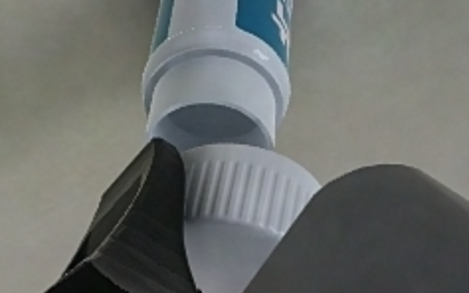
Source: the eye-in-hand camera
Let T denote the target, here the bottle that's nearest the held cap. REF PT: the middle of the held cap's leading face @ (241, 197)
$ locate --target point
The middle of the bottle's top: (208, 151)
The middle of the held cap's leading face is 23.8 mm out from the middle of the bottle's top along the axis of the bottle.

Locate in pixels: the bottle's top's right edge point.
(273, 157)
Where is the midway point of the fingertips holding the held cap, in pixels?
(225, 220)
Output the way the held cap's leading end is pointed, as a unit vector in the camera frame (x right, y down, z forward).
[0.20, -0.82, 0.53]
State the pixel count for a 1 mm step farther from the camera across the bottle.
3.2
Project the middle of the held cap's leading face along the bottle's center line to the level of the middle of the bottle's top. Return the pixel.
(247, 125)
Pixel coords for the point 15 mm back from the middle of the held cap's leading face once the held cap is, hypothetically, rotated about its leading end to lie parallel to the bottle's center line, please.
(238, 249)
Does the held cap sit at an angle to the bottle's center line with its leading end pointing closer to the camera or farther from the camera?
closer
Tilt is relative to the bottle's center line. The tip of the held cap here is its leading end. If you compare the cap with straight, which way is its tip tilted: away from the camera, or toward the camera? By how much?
Toward the camera, 11 degrees
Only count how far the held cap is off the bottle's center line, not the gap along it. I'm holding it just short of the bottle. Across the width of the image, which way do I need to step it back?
To the left.
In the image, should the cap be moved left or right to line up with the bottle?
Left
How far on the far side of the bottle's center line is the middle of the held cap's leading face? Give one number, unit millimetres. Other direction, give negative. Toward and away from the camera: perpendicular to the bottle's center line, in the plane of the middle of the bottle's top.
-9
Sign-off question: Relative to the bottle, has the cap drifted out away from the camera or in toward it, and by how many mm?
In toward the camera, 9 mm
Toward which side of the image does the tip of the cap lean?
Right
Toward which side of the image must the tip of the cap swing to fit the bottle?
Left
